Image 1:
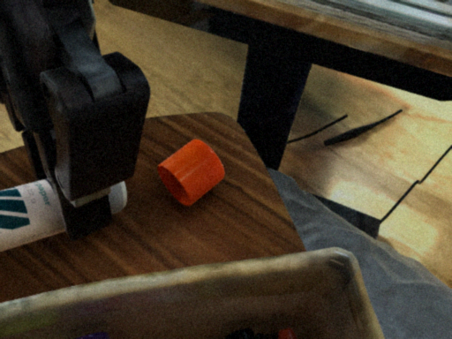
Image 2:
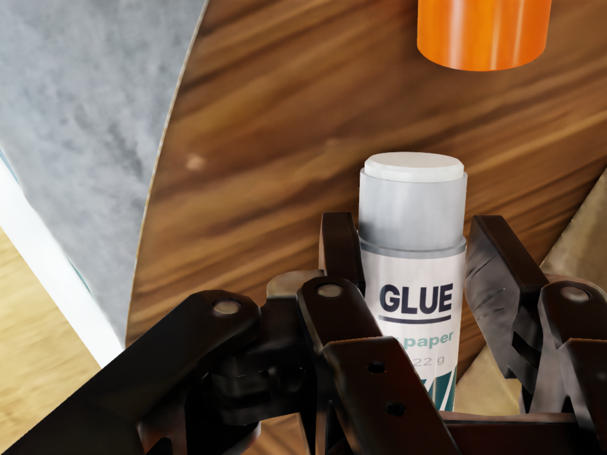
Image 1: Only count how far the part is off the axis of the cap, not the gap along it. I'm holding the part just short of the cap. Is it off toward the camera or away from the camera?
It's off away from the camera.
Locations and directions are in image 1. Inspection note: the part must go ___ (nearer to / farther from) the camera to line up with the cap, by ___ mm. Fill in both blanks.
Nearer to, 4.3 mm
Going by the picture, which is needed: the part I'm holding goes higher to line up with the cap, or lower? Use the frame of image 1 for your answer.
lower
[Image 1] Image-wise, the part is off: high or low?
High
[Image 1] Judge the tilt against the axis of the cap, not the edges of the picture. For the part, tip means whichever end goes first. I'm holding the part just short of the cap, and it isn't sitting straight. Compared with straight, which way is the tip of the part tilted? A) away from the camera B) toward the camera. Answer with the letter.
A
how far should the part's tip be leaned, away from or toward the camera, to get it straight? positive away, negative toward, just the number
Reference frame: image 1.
-12.8°
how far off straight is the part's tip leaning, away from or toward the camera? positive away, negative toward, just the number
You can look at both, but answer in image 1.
+12.8°
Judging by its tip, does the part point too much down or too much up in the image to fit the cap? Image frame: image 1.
down
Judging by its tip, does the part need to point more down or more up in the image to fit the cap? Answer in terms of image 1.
up
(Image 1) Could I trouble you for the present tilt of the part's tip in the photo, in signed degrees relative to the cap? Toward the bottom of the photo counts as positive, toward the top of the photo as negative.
+19.1°
